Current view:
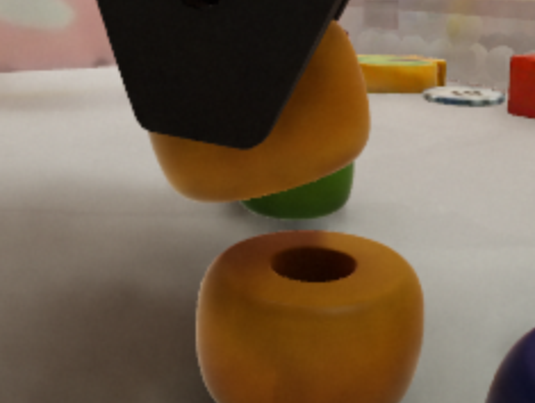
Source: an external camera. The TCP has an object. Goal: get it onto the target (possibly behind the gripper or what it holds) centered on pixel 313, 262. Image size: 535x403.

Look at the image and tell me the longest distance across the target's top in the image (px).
207 px
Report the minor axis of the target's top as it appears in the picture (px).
83 px
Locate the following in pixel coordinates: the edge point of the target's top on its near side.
x=314, y=310
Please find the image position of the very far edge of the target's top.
x=311, y=226
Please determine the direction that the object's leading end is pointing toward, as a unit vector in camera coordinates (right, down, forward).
[0.26, 0.97, 0.02]
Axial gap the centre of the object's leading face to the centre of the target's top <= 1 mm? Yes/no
no
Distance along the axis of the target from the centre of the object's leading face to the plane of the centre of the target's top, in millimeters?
8.6 mm
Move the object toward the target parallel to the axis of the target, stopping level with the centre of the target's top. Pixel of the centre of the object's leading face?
x=272, y=235
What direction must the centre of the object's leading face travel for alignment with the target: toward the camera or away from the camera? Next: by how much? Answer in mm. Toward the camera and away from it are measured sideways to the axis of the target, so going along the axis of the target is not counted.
toward, 8.7 mm
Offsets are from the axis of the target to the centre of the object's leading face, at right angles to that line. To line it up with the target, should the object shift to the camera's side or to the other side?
the camera's side
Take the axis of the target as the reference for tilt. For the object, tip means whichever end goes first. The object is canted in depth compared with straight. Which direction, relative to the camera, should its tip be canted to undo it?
Away from the camera
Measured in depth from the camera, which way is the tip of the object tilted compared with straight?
Toward the camera
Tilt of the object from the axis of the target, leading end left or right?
right
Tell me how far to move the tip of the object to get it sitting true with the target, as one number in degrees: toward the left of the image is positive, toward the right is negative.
16°
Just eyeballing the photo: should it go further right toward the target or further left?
It should go further right.
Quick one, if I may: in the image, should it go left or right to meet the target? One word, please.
right
